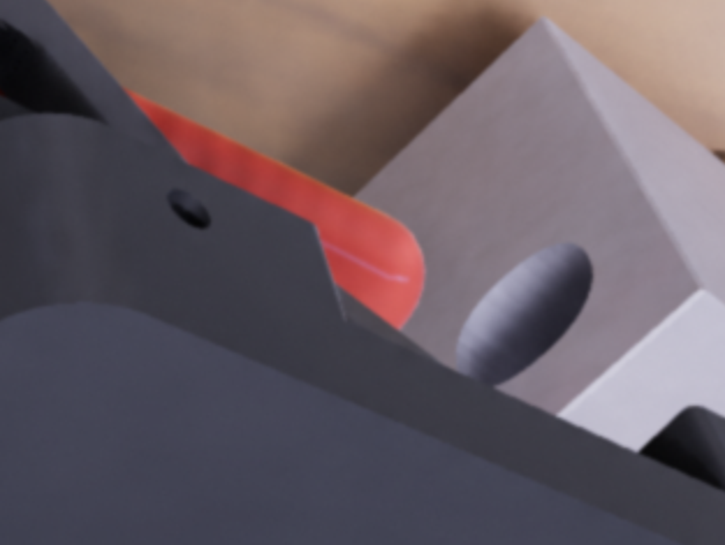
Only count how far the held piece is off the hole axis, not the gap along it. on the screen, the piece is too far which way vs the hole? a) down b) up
a
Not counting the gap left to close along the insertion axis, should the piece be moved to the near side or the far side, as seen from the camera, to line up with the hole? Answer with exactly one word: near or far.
near
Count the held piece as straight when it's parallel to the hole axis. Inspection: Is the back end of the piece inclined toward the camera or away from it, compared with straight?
The back end is inclined 4° toward the camera.
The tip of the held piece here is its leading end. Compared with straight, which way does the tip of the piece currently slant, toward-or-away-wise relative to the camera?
Away from the camera
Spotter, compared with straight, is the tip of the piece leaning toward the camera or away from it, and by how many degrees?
Away from the camera, 4°
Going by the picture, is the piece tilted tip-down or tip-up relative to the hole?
tip-up
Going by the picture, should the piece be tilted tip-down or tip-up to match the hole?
tip-down
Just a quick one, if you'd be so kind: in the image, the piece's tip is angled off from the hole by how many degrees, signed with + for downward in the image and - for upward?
-8°
